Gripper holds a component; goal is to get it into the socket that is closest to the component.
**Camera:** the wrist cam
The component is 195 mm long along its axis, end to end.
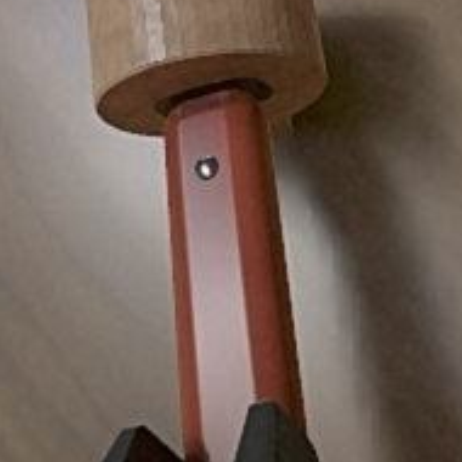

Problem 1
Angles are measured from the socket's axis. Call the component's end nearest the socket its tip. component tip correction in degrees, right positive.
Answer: -1.8

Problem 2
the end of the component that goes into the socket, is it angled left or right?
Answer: right

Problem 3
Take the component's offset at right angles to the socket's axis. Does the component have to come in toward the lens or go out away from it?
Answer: out

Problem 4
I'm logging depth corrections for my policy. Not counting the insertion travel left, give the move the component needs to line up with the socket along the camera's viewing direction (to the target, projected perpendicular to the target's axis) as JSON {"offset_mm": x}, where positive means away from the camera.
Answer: {"offset_mm": 2.3}

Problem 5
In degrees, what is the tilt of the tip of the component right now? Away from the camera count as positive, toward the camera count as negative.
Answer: +6.3°

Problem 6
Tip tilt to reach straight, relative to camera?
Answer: 6.3° toward the camera.

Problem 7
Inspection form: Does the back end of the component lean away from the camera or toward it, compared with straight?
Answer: The back end leans 6.3° toward the camera.
